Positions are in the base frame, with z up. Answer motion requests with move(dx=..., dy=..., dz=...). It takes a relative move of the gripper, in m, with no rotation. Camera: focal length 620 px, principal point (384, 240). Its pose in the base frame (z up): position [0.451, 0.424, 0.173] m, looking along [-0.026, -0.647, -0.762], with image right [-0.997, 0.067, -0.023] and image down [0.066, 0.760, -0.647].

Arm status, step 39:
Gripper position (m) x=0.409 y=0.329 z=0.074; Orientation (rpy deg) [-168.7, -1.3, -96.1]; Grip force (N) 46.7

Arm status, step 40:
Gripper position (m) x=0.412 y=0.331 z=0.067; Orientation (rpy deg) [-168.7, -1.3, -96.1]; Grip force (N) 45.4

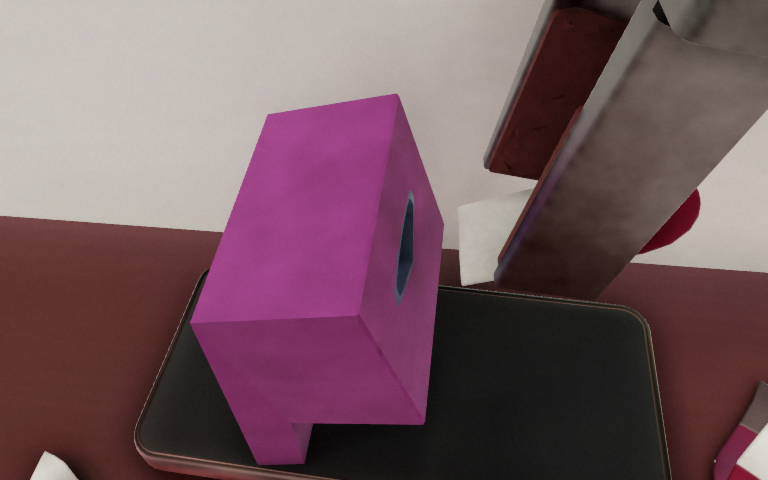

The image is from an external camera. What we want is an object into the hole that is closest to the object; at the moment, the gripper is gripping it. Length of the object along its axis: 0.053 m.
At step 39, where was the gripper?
x=0.409 y=0.329 z=0.074

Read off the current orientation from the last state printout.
[-168.7, -1.3, -96.1]

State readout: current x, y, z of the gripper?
x=0.412 y=0.331 z=0.067

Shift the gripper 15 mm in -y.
move(dx=0.000, dy=-0.015, dz=0.000)
